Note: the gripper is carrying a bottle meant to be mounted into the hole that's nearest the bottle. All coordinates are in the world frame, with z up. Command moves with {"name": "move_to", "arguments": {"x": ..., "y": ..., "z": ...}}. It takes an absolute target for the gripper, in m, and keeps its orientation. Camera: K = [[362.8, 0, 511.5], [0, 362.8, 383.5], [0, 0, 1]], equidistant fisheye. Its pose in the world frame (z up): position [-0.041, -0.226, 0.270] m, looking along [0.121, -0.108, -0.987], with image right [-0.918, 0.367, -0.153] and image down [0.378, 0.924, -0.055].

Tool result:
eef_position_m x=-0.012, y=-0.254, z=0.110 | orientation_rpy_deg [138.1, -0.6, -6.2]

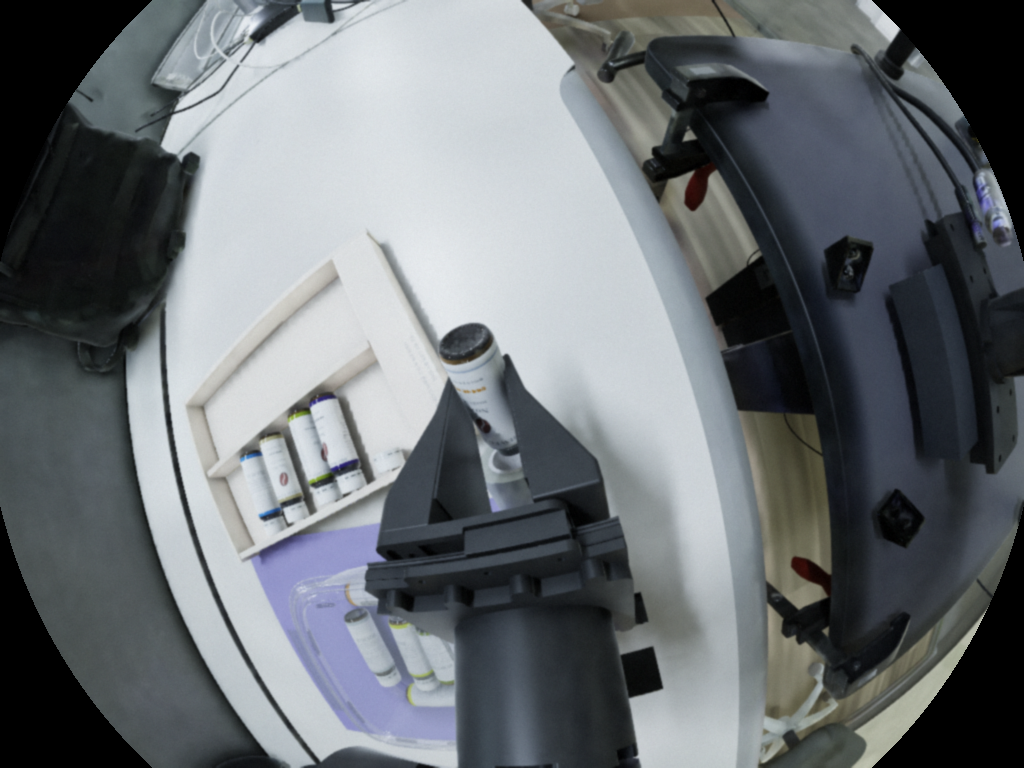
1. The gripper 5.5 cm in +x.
{"name": "move_to", "arguments": {"x": 0.043, "y": -0.254, "z": 0.110}}
